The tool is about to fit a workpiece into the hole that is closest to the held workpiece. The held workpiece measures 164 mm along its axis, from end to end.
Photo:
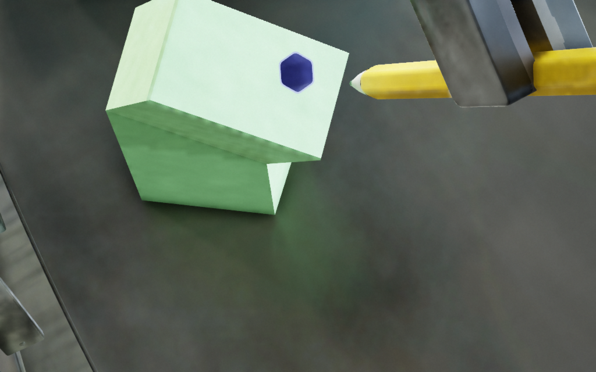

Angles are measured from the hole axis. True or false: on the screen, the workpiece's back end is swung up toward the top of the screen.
False

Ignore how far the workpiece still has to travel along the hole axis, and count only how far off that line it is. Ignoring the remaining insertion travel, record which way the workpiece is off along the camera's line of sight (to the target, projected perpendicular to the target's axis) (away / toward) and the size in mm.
Toward, 1.8 mm

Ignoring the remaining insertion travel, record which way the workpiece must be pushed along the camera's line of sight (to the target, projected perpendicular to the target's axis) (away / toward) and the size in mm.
Away, 1.8 mm

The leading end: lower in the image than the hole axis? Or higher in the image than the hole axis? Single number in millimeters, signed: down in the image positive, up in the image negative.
5.2

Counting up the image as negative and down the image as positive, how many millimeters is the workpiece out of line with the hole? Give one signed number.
+5.2 mm

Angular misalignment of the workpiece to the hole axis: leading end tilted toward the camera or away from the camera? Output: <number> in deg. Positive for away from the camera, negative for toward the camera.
5

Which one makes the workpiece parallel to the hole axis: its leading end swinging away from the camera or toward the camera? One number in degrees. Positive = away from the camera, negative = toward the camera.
-5

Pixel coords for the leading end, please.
(350, 83)

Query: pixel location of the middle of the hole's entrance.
(296, 72)

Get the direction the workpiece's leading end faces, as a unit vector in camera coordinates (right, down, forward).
[-0.35, -0.06, 0.94]

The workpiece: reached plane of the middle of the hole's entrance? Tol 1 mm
No

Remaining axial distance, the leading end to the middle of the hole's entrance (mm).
31.7 mm

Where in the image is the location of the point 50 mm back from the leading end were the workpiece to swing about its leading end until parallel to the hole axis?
(464, 62)

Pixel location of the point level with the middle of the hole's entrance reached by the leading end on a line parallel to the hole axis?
(294, 94)
